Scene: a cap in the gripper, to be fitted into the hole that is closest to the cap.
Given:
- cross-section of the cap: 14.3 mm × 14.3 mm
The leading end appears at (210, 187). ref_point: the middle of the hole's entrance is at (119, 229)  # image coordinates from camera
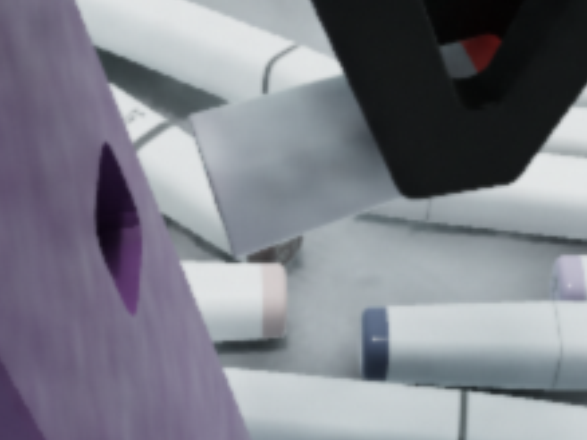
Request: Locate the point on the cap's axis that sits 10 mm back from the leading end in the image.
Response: (293, 161)
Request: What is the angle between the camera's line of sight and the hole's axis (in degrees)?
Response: 75
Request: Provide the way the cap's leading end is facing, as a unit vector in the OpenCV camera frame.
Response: [-0.94, 0.31, -0.14]
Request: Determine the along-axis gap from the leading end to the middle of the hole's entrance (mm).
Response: 10
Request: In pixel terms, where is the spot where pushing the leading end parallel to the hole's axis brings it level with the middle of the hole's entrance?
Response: (122, 202)
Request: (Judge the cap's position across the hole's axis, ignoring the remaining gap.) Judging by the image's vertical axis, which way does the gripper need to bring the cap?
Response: Down
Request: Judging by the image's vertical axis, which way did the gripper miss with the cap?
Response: Up
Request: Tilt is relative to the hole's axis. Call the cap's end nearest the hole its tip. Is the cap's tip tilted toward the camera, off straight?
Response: Yes.
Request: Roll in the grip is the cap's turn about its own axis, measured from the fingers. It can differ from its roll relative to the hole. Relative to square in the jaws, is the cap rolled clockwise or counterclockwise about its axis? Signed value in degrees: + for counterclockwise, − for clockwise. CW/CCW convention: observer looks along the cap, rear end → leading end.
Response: +6
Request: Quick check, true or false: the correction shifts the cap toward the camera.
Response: True
